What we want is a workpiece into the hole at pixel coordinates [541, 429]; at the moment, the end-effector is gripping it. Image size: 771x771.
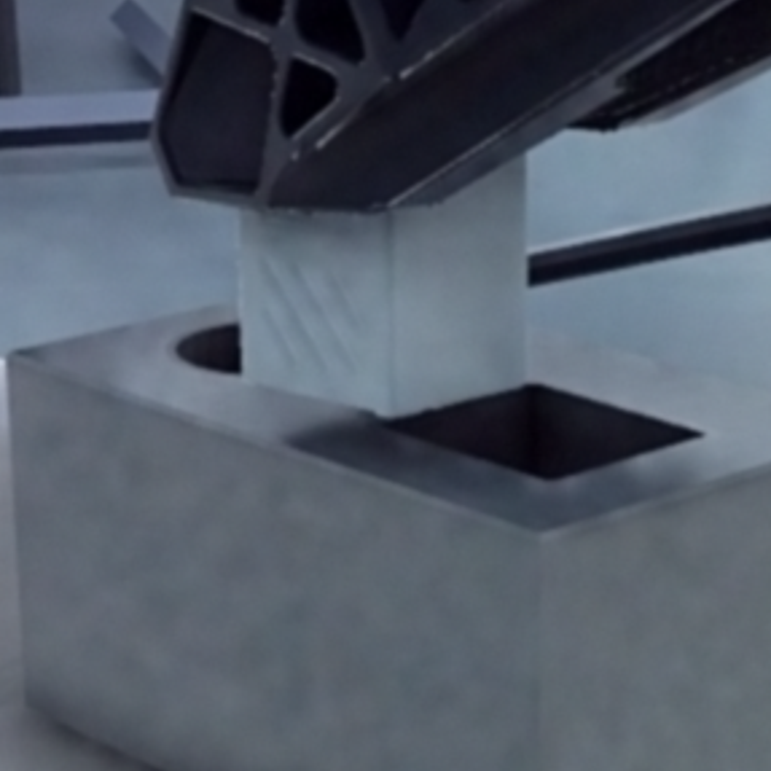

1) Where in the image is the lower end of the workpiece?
[384, 386]

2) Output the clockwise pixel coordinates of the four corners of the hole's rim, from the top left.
[374, 424], [533, 381], [710, 434], [550, 482]

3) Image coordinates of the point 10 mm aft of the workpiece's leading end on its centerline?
[382, 271]

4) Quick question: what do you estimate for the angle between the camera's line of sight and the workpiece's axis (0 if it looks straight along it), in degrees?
77.1°

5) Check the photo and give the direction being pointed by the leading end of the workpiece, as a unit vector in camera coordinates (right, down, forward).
[0.02, 0.95, 0.31]

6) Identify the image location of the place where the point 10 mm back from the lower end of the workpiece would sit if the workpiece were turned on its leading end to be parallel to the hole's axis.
[383, 273]

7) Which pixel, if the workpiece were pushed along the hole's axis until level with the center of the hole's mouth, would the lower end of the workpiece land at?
[385, 432]

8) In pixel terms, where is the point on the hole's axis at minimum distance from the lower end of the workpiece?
[541, 383]

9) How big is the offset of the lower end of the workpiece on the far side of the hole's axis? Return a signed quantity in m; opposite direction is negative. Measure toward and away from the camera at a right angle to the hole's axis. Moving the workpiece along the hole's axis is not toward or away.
-0.0007

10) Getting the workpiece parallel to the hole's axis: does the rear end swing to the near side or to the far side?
Near side

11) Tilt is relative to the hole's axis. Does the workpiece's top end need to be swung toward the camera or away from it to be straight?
The top end needs to be swung toward the camera.

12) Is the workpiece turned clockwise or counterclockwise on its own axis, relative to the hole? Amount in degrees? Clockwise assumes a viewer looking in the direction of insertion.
Counterclockwise, 1.6°

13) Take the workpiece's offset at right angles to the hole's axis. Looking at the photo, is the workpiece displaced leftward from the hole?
Yes

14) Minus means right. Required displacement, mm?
-13.6 mm
